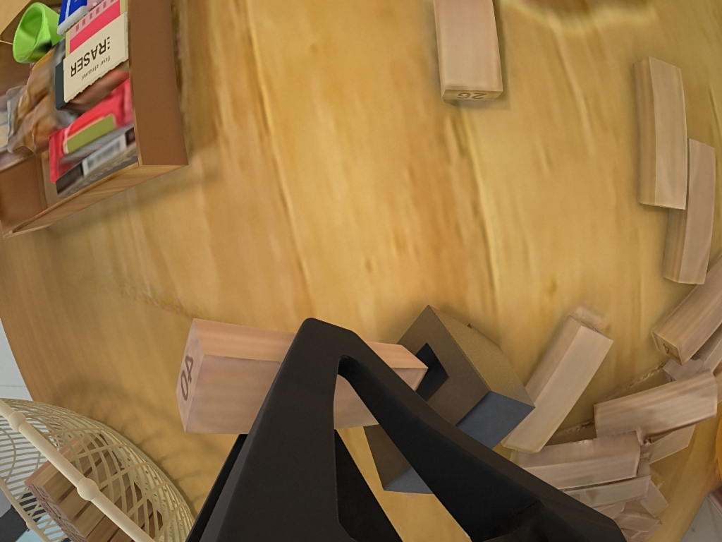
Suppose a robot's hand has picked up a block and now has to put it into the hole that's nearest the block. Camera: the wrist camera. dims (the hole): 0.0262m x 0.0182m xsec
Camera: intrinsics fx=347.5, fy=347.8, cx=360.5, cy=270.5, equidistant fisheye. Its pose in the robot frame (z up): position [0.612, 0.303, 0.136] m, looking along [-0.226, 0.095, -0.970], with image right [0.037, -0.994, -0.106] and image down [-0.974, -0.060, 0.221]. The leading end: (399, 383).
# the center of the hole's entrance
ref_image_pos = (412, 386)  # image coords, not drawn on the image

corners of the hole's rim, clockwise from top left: (426, 341), (449, 377), (396, 432), (380, 393)
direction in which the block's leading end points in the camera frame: [0.74, 0.21, 0.64]
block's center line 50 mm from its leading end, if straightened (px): (255, 326)
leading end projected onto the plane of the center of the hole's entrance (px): (411, 387)
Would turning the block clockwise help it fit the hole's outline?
Yes.
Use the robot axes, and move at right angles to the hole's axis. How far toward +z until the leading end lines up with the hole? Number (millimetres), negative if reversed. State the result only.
0.1
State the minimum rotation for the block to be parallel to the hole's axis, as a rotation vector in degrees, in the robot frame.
[-13, 11, -5]
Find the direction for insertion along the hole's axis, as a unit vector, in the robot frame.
[-0.49, -0.77, -0.40]
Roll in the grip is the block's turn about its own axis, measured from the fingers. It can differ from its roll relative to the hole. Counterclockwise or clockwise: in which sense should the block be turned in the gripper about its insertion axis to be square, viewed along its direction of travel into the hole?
Clockwise
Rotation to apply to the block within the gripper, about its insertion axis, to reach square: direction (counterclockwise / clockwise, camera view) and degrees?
clockwise, 13°
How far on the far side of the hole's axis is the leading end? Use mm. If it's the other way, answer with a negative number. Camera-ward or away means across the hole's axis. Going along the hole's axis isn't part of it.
0.4
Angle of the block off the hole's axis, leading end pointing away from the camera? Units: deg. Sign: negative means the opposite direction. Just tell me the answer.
12
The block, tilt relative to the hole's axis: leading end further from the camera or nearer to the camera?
further
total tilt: 18°
